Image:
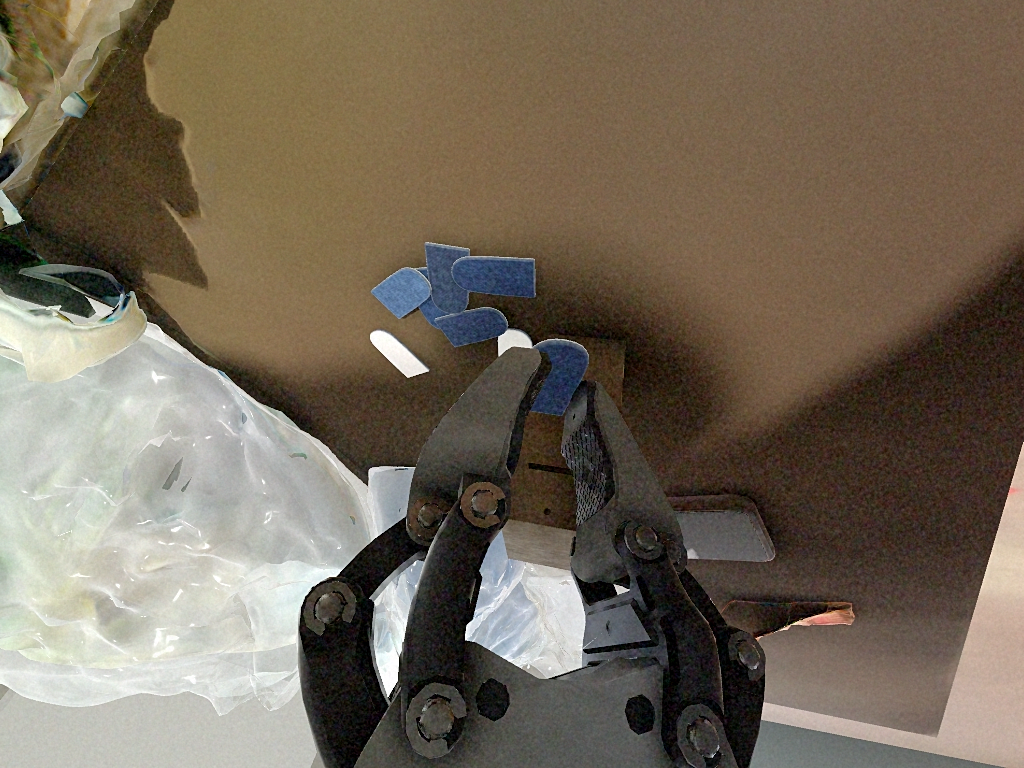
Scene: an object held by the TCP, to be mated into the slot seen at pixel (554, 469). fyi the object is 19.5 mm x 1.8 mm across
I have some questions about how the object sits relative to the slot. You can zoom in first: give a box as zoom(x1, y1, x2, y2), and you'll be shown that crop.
zoom(430, 290, 650, 510)
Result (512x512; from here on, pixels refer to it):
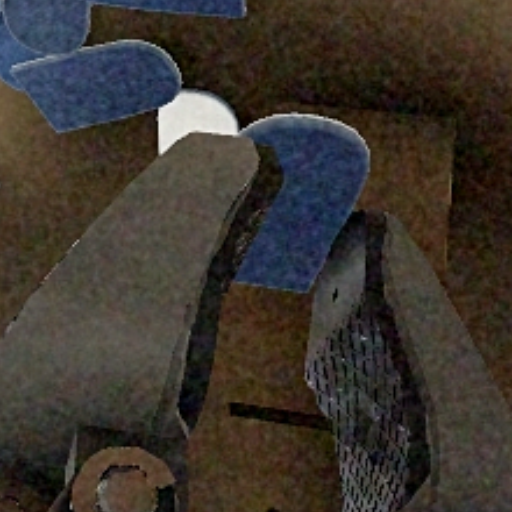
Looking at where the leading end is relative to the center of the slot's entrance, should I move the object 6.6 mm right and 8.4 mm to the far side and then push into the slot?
No. That move goes the wrong way. Tilt the object's rear end 15° left and 6° to the far side, pivoting on its leading end. Roll it 9° clockwise, as seen from its rear end. Move the object 6.6 mm right and 8.4 mm to the near side. Then push it straight in.
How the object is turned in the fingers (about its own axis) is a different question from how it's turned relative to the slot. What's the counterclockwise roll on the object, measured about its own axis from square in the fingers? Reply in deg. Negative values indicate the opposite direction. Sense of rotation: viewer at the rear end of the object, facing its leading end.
1
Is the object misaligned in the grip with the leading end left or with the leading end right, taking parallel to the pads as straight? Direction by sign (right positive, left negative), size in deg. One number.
2
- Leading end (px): (243, 279)
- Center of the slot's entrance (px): (289, 417)
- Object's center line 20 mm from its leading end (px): (279, 202)
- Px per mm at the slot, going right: 6.3
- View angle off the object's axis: 33°
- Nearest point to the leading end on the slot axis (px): (290, 326)
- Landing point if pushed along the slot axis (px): (247, 372)
